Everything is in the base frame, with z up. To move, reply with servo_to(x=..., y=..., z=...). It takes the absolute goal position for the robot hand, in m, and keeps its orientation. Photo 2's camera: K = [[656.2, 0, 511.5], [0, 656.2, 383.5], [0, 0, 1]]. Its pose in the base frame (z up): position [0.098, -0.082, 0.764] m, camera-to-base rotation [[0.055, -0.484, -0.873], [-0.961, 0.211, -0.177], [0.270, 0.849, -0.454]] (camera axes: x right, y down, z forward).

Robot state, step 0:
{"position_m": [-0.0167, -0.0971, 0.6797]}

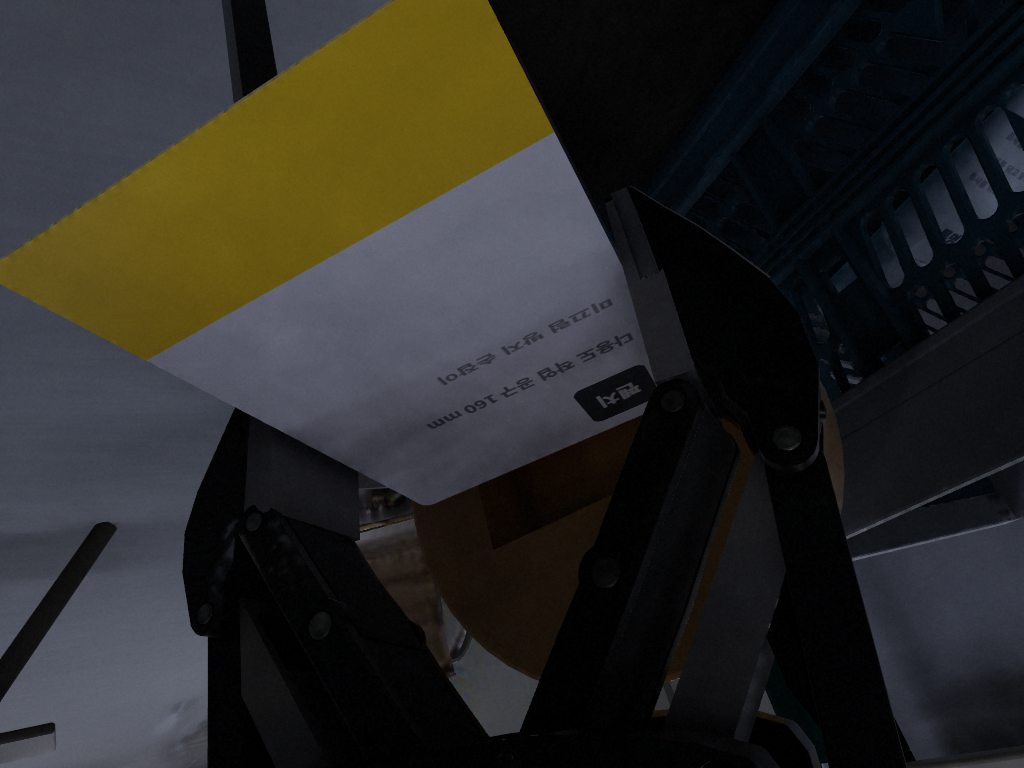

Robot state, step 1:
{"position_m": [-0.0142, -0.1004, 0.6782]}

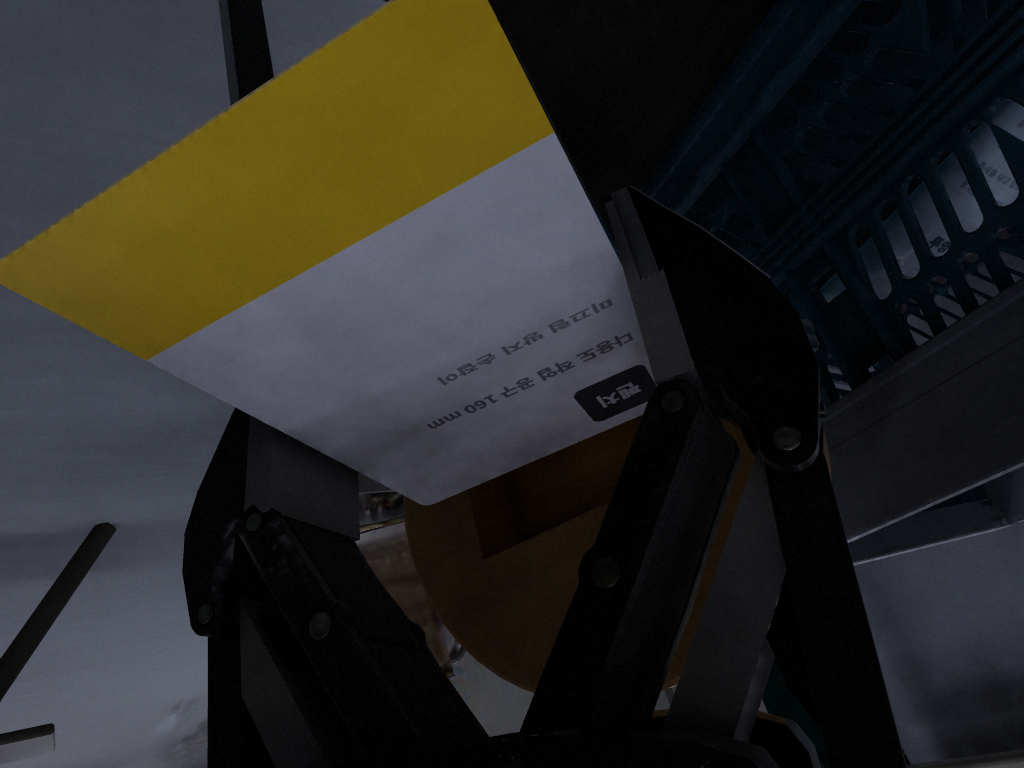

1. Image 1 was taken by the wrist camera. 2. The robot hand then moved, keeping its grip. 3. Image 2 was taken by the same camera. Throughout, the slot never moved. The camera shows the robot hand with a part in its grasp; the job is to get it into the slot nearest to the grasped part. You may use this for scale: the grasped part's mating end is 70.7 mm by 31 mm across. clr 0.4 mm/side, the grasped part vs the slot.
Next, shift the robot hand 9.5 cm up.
servo_to(x=-0.0142, y=-0.1004, z=0.7732)

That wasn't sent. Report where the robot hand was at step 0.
[-0.0167, -0.0971, 0.6797]
